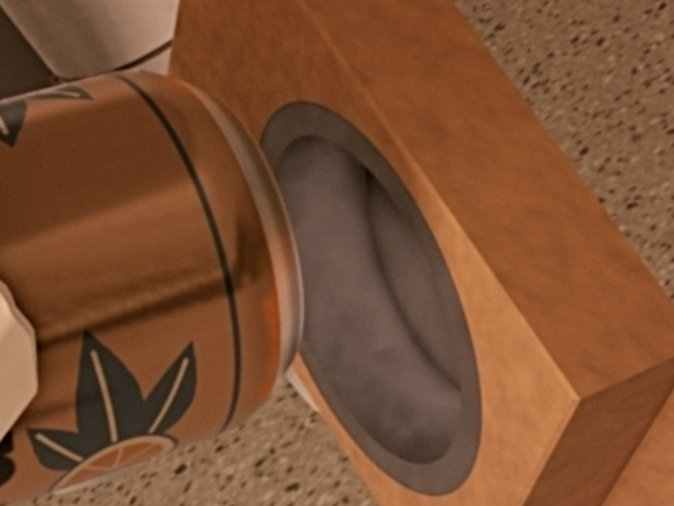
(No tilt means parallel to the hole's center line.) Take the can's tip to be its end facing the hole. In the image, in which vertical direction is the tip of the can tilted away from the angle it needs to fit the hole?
Down

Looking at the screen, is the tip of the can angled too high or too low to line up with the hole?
Too low

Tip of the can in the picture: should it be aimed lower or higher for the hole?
higher

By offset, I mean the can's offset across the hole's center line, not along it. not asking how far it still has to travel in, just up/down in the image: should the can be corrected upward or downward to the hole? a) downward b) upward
a

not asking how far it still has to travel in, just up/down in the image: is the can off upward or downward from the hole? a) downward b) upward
b

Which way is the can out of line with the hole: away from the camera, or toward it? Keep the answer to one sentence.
It is out of line toward the camera.

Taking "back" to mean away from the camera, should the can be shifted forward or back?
back

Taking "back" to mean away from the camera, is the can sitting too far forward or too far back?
too far forward
